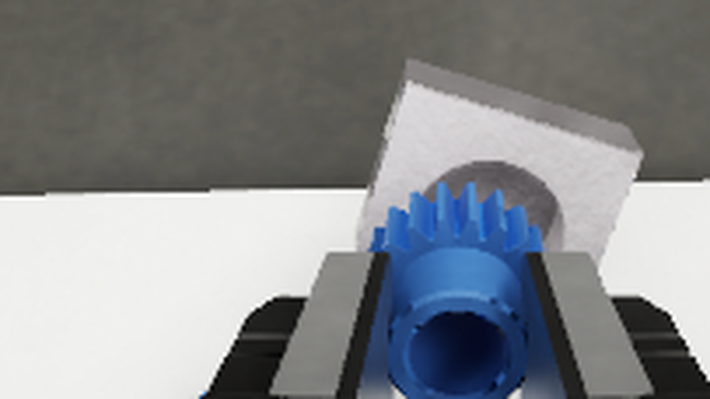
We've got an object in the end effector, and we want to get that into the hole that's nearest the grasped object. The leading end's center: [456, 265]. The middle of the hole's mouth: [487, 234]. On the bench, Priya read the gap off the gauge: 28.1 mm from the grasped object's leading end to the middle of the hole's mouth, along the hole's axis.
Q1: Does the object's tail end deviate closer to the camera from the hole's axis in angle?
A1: No
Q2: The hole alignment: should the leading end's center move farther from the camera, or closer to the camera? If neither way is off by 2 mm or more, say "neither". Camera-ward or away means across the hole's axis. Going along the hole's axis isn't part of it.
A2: Farther
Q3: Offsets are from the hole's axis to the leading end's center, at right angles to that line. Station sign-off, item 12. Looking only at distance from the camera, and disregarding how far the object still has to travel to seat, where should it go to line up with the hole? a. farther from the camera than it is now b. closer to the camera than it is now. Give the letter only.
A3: a
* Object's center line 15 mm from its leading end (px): [457, 330]
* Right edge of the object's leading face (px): [548, 258]
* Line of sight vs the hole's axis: 22.2°
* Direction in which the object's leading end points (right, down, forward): [0.01, -0.42, 0.91]
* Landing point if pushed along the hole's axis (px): [453, 188]
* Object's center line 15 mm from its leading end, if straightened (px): [458, 321]
